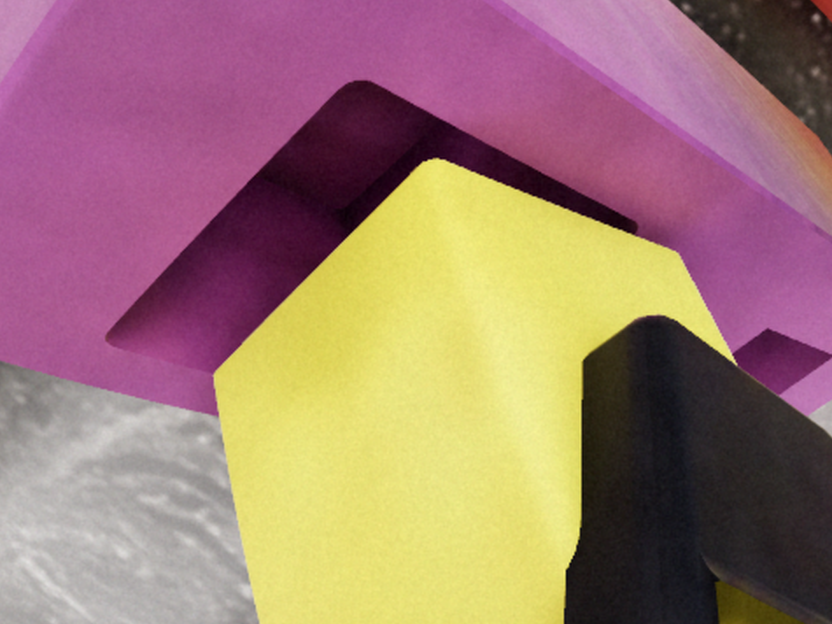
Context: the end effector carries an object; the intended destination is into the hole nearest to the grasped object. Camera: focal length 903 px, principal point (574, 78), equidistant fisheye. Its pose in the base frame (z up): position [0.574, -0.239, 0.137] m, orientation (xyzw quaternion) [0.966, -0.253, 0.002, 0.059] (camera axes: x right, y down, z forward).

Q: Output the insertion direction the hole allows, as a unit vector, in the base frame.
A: [0.00, 0.67, -0.75]
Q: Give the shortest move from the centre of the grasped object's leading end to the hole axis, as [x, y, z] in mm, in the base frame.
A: [-3.1, 4.9, 4.4]
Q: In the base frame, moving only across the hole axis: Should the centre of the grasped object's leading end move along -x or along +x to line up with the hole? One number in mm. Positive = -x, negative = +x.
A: 3.1
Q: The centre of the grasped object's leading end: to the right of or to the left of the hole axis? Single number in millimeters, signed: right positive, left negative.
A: 5.2
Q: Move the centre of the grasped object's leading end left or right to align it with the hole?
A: Left
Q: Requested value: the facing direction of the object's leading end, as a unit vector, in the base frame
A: [0.01, 0.67, -0.74]
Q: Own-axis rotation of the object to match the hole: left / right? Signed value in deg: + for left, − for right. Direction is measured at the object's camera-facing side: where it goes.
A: -4
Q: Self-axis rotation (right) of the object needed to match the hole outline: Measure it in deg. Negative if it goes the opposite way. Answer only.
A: 4
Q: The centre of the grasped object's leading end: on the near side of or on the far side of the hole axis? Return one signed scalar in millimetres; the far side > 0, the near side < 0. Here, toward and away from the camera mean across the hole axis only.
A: 5.1
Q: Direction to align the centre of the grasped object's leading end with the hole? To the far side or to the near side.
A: Near side
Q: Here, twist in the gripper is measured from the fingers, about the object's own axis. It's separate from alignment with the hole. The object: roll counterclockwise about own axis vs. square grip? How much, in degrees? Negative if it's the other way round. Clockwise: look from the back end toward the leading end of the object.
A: 0
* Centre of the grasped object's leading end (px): (451, 318)
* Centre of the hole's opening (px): (378, 288)
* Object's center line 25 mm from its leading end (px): (545, 583)
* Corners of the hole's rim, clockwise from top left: (355, 72), (645, 226), (396, 415), (98, 342)
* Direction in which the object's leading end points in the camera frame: [-0.35, -0.66, 0.66]
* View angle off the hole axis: 56°
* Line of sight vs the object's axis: 60°
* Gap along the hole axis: 1.8 mm
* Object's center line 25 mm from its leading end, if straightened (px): (547, 582)
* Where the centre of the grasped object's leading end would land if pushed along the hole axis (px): (445, 301)
